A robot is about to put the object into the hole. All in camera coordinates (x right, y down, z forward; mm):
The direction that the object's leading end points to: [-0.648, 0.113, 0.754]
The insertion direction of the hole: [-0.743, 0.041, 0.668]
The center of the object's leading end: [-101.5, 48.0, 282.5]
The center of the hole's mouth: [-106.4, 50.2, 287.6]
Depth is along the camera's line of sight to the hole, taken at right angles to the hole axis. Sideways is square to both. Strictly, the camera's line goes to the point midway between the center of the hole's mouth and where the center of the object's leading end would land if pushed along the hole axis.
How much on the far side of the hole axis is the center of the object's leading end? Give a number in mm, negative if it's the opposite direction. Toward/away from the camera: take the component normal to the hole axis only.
-1.1

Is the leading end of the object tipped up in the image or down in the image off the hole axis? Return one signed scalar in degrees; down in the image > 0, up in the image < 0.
2.1

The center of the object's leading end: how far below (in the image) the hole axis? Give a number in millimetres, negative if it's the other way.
-1.8

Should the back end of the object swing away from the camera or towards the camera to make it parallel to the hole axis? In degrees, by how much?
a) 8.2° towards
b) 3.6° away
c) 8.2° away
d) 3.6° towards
c
